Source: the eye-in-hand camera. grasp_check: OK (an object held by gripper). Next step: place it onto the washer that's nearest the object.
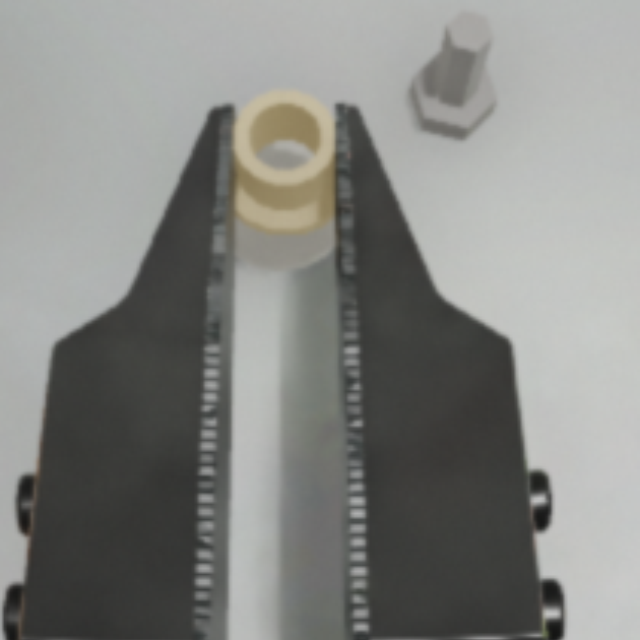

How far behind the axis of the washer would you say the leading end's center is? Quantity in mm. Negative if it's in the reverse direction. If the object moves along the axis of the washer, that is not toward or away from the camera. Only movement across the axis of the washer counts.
-2.2
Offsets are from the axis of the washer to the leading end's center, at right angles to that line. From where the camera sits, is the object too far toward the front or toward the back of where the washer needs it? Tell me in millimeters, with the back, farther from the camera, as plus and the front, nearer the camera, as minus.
-2.2 mm
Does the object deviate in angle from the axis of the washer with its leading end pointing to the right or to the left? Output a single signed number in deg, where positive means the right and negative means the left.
0
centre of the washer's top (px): (279, 197)
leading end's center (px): (285, 171)
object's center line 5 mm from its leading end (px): (285, 152)
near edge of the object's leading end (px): (285, 237)
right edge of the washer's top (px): (352, 196)
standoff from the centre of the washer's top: 14.2 mm
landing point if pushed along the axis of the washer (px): (285, 216)
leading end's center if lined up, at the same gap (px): (279, 151)
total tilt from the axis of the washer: 2 deg
